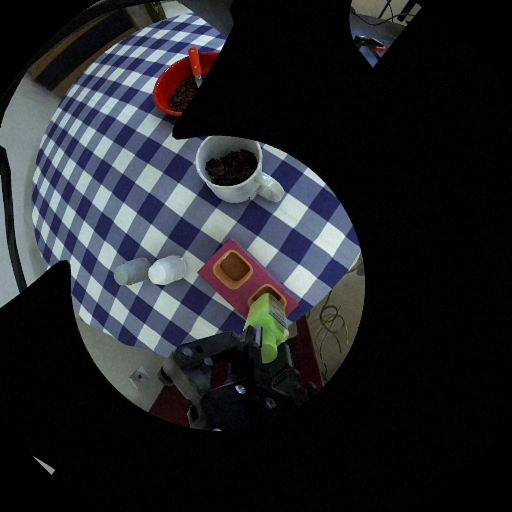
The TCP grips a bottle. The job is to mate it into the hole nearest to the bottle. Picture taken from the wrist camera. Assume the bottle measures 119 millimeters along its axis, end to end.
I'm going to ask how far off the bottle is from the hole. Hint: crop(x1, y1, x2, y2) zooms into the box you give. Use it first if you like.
crop(210, 260, 320, 370)
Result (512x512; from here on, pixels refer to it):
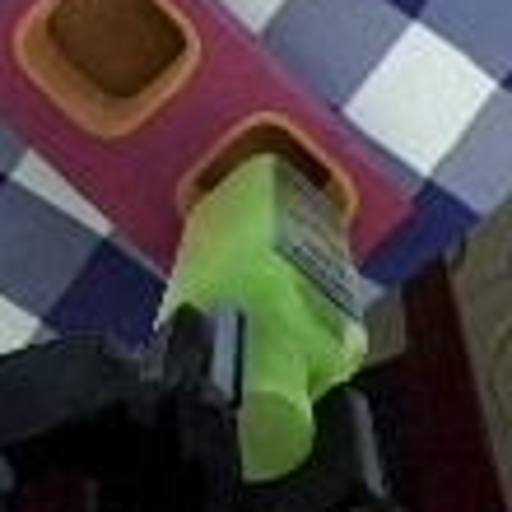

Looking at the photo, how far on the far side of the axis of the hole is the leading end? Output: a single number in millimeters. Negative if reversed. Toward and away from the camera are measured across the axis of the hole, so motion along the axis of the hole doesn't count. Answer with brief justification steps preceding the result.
Leading end at x=266, y=227, hole at x=267, y=200
Gap along the axis ≈ 3.1 mm
Pushed straight in, it lands at x=265, y=224
Its miss has a component of 23.1 px farther from the camera
Scale that way ≈ 3.11 px/mm
Offset = 23.1 / 3.11 = 7.4 mm
Answer: 7.4
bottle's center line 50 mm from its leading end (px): x=263, y=298
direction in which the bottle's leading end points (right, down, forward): [0.06, -0.11, 0.99]
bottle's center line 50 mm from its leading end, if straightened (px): x=275, y=295
